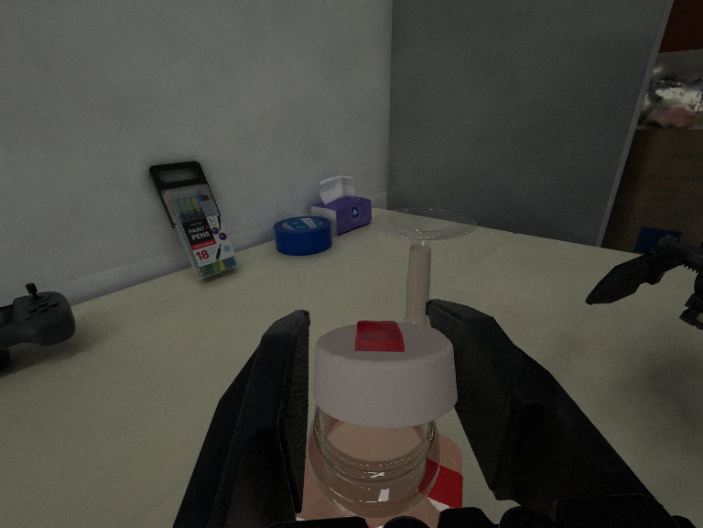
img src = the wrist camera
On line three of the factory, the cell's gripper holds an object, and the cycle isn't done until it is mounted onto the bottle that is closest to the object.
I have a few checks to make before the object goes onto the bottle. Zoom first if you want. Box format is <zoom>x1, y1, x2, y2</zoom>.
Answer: <zoom>240, 288, 480, 528</zoom>
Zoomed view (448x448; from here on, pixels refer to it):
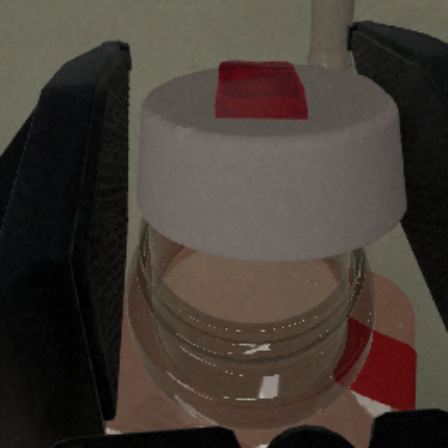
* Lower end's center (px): x=270, y=187
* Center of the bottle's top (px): x=249, y=224
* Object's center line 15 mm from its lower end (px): x=266, y=90
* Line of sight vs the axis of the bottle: 42°
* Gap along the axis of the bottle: 8.4 mm
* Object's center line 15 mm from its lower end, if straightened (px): x=270, y=107
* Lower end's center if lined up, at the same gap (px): x=248, y=184
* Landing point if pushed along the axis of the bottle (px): x=269, y=227
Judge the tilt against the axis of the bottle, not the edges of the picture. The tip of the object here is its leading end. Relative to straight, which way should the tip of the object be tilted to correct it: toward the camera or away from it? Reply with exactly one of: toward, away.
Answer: away
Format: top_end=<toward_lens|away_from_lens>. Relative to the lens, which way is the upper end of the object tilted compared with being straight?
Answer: top_end=away_from_lens
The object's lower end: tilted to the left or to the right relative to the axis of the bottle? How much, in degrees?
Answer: Right, 2°
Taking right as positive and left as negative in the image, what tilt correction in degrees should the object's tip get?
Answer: -2°
